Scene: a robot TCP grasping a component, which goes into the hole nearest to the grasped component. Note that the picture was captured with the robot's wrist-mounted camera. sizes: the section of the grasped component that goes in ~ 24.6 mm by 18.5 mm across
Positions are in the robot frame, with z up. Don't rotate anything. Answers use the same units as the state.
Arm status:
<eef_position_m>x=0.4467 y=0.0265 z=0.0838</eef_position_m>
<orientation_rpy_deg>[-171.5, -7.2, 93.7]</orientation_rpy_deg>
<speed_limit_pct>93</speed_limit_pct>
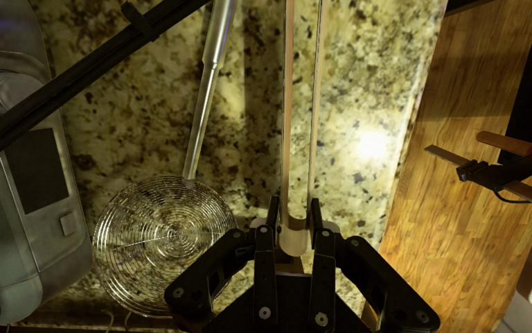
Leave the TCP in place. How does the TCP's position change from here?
x=0.0000 y=0.0000 z=0.0000
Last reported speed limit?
93%
